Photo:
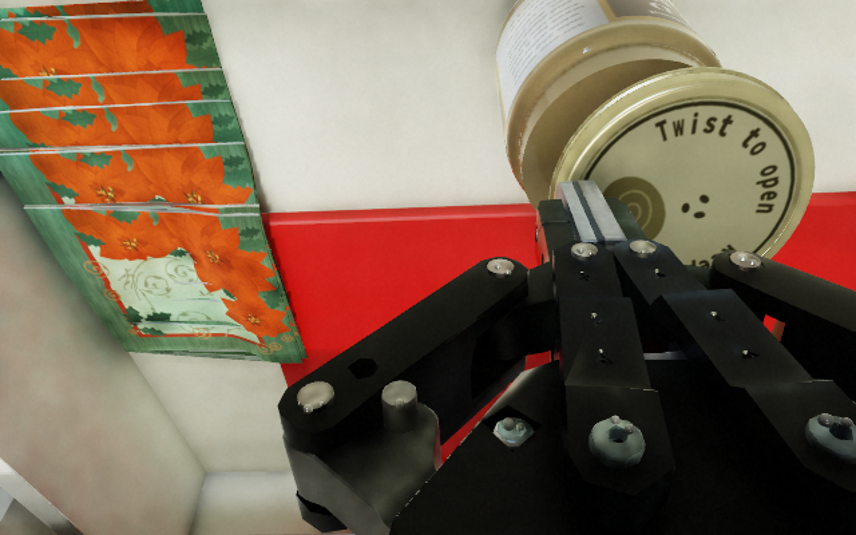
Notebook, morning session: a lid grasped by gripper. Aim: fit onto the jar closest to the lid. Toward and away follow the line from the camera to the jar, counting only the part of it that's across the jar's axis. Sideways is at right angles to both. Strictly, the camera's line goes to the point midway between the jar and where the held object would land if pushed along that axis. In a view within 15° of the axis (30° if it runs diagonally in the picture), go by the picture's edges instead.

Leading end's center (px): (672, 192)
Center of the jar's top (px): (627, 161)
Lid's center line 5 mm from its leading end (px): (678, 200)
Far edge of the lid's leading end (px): (712, 278)
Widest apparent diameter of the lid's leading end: 269 px
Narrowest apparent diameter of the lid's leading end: 209 px
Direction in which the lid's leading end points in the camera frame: [0.02, -0.55, 0.84]
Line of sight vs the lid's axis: 33°
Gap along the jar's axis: 15.4 mm
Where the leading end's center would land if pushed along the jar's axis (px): (658, 164)
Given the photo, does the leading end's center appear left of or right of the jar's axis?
Right
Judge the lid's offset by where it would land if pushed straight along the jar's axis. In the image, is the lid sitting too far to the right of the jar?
Yes
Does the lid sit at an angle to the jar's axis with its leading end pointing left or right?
Left
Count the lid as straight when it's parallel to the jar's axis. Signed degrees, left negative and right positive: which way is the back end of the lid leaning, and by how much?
+5°
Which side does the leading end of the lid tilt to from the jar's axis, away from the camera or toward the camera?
Away
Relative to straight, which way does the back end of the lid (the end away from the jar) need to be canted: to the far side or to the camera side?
Far side
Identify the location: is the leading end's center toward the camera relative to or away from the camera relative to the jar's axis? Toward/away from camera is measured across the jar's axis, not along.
Away
